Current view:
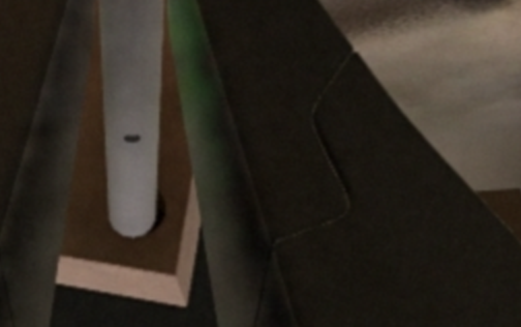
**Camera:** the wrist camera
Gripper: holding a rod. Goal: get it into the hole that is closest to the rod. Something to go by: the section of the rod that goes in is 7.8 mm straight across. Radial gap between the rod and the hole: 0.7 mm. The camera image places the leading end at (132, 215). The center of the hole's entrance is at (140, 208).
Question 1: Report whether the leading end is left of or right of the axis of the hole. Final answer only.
left
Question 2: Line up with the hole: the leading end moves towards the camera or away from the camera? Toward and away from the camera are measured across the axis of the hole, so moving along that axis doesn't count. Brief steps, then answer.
Leading end at (132, 215), hole at (140, 208)
Gap along the axis ≈ 8.4 mm
Pushed straight in, it lands at (138, 232)
Its miss has a component of 21.9 px towards the camera
Scale that way ≈ 5.67 px/mm
Offset = 21.9 / 5.67 = 3.9 mm
Answer: away
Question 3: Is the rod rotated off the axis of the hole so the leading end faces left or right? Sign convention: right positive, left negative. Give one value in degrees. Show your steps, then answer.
Leading end at (132, 215)
50 mm back along its center line: (131, 82)
If it were straight, that would be at (79, 86)
The difference has a component of 49.8 px right
At about 7.52 px/mm, that's 49.8 / 7.52 = 6.6 mm
Its tail end leans asin(6.6 / 50) = 8° that way, so its leading end points left
Answer: -8
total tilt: 8°
